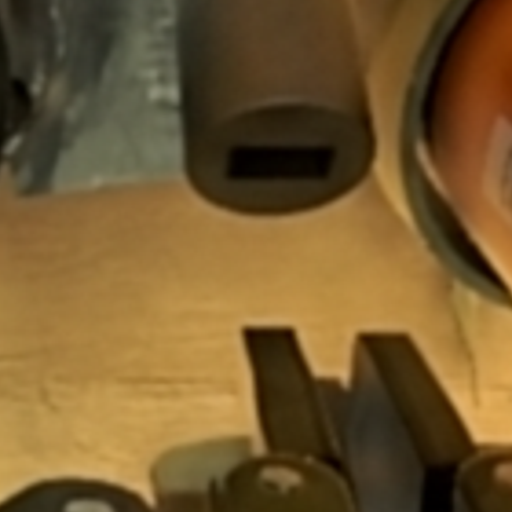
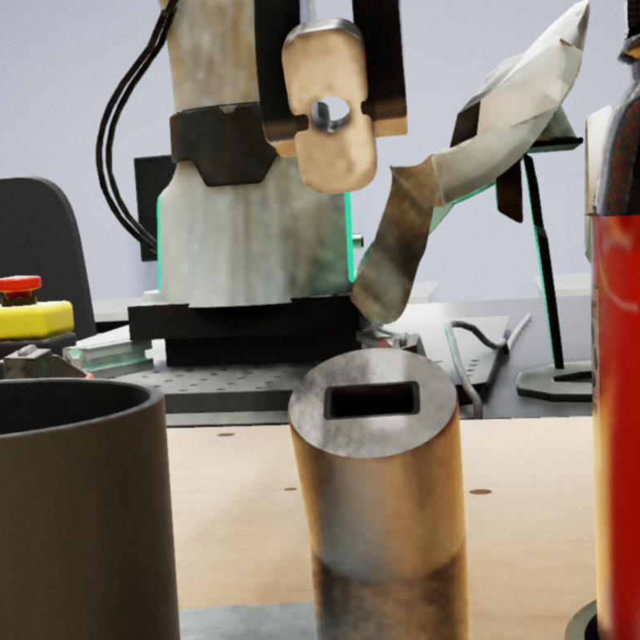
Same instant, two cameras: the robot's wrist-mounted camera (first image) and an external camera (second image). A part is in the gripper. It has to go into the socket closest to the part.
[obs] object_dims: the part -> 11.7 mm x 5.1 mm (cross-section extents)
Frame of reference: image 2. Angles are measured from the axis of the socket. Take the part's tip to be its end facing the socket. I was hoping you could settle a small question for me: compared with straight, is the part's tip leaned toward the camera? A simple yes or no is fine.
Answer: Yes
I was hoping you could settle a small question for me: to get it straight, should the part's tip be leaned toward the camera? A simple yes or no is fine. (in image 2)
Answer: No
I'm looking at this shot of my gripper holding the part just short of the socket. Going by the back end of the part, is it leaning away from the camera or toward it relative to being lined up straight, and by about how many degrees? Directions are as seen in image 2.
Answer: Away from the camera, 6°
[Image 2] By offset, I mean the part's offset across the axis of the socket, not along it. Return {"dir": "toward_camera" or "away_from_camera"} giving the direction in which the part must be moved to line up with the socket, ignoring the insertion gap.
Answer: {"dir": "toward_camera"}
